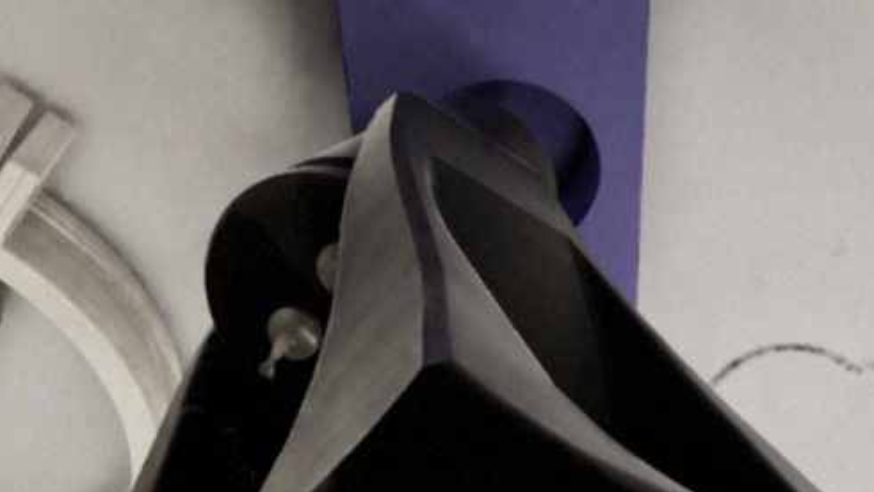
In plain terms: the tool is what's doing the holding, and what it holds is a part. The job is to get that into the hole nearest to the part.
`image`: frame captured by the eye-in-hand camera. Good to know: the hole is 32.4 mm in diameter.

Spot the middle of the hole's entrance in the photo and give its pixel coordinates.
(500, 174)

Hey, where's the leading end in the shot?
(468, 188)

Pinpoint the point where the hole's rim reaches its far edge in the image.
(500, 259)

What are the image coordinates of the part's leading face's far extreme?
(463, 275)

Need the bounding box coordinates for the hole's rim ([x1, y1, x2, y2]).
[399, 79, 600, 259]

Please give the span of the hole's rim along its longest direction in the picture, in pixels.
201 px

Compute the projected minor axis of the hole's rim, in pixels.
178 px

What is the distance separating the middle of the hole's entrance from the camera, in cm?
16.3 cm

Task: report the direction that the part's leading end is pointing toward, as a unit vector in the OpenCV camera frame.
[0.29, -0.30, 0.91]

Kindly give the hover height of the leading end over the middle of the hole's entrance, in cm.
1.01 cm

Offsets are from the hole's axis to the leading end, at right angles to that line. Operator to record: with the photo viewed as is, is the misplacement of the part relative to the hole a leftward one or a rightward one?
Leftward

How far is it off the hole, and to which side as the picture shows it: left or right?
5.0 mm to the left

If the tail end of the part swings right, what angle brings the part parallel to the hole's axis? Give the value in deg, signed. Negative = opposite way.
18.4

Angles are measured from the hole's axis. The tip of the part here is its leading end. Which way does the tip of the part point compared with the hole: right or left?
Right

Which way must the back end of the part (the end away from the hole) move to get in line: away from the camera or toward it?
Away from the camera

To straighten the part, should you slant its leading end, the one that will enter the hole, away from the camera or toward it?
toward

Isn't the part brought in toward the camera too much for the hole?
Yes

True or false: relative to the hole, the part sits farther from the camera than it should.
False

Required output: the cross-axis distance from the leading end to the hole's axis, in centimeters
0.58 cm
